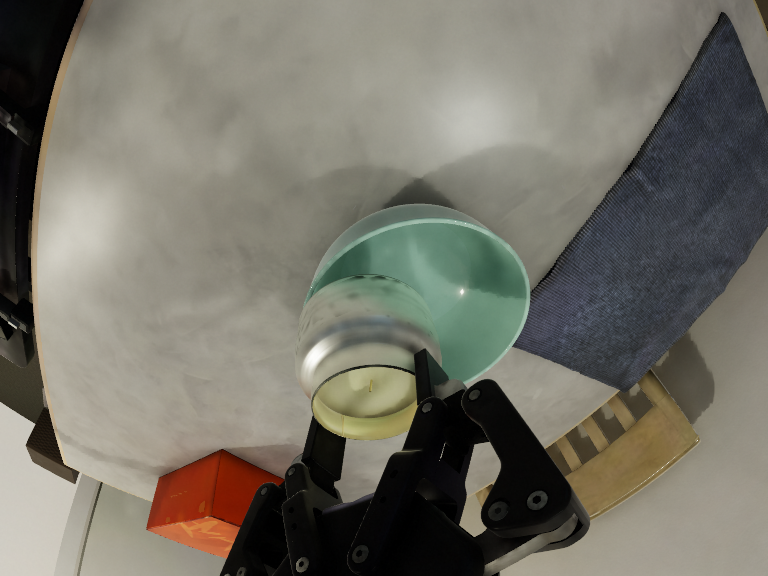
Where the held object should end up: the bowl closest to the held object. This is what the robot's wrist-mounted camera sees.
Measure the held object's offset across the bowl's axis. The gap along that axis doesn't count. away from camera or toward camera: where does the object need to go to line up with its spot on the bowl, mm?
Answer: away from camera, 12 mm
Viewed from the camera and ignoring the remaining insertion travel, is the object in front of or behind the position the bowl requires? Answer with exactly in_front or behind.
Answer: in_front
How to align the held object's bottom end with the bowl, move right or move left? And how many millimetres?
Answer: 34 mm right
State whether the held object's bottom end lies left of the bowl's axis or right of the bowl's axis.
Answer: left
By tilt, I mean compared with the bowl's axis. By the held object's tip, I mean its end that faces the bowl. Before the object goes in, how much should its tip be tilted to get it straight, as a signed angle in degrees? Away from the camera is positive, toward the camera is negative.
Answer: -2°
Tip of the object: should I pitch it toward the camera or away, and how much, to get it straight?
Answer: Toward, 2°
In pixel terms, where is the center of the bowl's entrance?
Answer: [421, 327]
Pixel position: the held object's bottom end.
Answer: [365, 329]
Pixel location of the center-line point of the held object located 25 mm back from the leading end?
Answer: [368, 358]
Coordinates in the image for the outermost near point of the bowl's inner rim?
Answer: [407, 225]
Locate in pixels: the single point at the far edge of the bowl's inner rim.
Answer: [430, 394]
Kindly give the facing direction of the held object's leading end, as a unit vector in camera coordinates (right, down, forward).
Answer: [-0.09, -0.54, 0.83]
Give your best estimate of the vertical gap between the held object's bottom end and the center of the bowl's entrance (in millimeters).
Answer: 5
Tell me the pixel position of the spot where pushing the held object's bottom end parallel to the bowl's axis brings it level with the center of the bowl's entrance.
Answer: [365, 324]
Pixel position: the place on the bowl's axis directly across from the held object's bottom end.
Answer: [423, 332]
